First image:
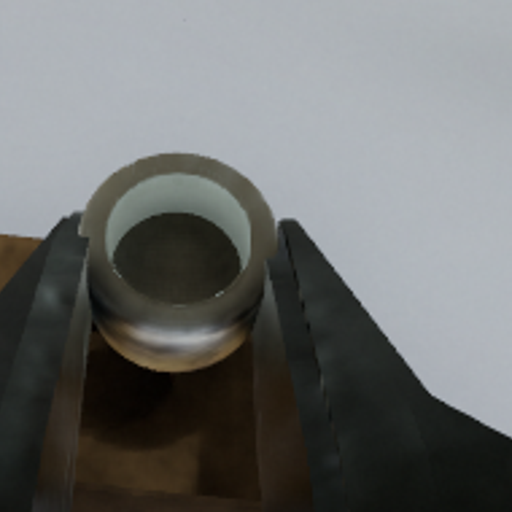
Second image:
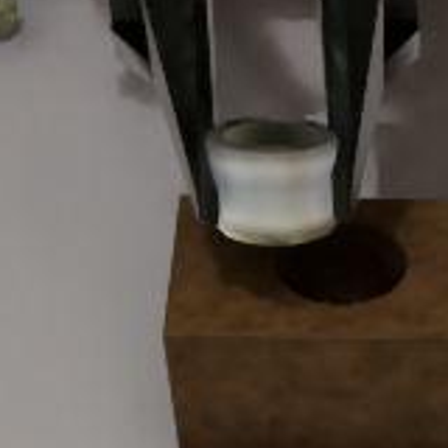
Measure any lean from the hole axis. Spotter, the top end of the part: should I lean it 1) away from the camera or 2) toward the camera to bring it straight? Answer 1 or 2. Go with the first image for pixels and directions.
1
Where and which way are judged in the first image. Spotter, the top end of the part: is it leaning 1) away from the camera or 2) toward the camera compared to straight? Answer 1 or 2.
2
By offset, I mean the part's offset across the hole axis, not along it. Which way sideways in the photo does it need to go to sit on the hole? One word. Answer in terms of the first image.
left
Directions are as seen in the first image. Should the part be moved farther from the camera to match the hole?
No
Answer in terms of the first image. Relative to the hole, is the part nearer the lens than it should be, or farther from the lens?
Farther
